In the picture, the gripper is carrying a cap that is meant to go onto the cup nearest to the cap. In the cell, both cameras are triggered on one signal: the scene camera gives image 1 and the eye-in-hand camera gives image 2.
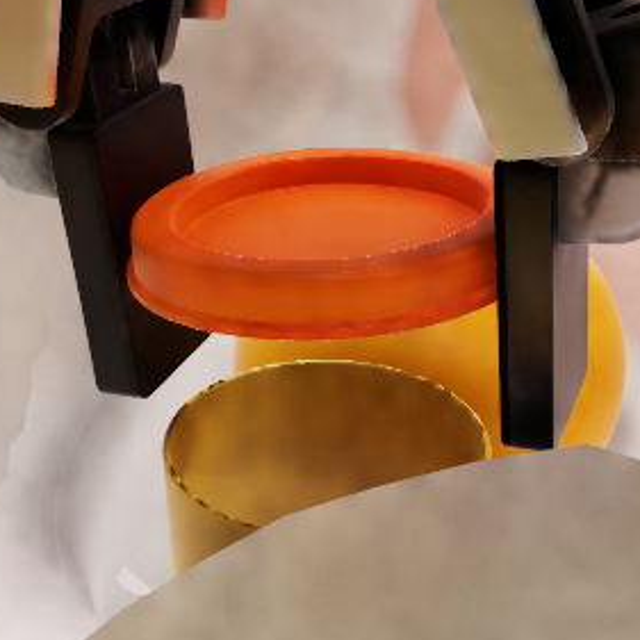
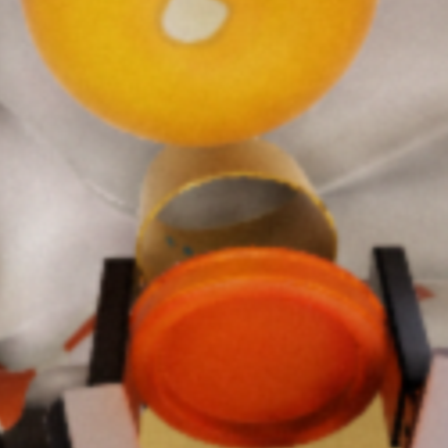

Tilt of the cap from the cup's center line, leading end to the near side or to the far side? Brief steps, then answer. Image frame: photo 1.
If it were straight, the cap would be seen about 65° from end-on
It's seen about 69° from end-on
Its tail end leans 69 - 65 = 4° to the far side, so its leading end points to the near side
Answer: near side

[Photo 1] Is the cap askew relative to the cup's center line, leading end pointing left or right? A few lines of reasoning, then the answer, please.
Leading end at [337, 257]
10 mm back along its center line: [330, 184]
If it were straight, that would be at [338, 185]
The difference has a component of 8.2 px left
At about 7.98 px/mm, that's 8.2 / 7.98 = 1.0 mm
Its tail end leans asin(1.0 / 10) = 6° that way, so its leading end points right
Answer: right
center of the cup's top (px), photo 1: [330, 437]
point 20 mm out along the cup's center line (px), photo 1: [332, 310]
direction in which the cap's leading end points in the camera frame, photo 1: [0.04, 0.93, 0.36]
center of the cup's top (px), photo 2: [238, 255]
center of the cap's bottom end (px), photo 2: [258, 345]
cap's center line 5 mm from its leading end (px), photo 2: [258, 363]
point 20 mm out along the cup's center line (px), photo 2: [249, 316]
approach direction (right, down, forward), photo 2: [-0.16, -0.62, 0.77]
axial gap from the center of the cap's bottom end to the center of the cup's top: 28.1 mm
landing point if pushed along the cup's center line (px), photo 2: [242, 257]
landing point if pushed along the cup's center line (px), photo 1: [333, 440]

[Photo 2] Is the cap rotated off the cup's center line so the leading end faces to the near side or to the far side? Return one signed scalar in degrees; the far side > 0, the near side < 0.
2

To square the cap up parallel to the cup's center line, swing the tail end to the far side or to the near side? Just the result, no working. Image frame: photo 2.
far side
